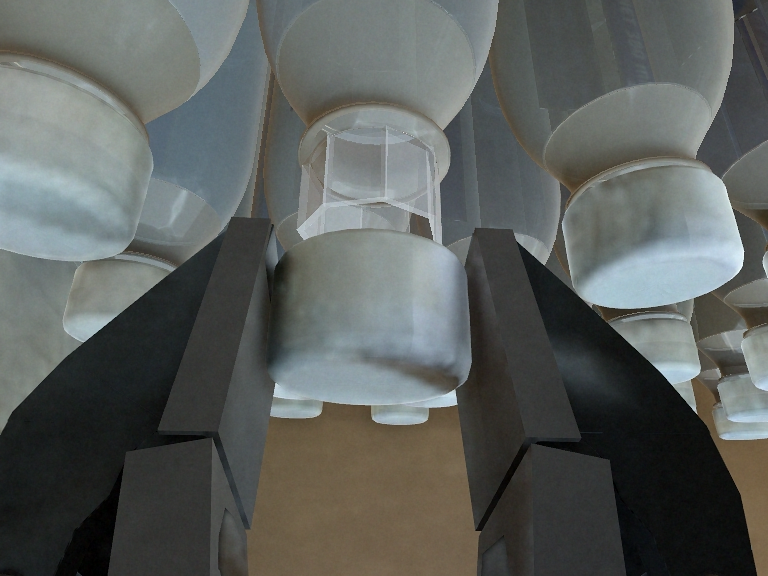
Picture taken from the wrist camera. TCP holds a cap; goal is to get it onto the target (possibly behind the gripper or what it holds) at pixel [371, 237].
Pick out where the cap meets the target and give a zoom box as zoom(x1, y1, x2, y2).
zoom(210, 70, 600, 460)
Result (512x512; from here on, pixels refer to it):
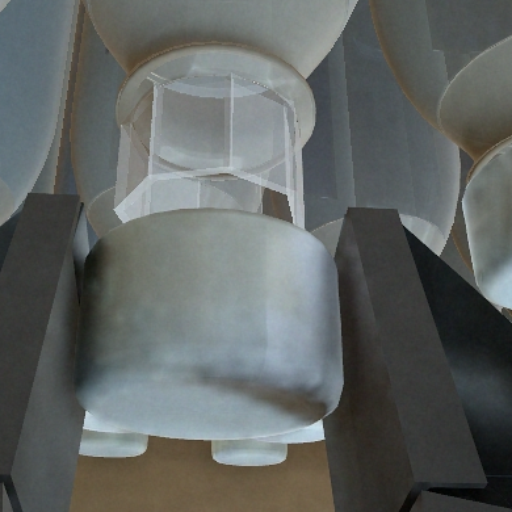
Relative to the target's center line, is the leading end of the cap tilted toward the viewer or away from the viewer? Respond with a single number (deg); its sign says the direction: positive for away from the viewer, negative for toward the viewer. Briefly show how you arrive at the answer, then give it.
If it were straight, the cap would be seen about 66° from end-on
It's seen about 63° from end-on
Its back end leans 66 - 63 = 3° toward the viewer, so its leading end points away from the viewer
=> 3
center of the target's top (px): x=211, y=220
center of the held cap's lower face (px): x=211, y=274
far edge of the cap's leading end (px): x=209, y=323
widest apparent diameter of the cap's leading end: 252 px
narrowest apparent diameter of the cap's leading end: 117 px
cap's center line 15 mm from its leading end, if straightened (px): x=208, y=388
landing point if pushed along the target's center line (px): x=212, y=210
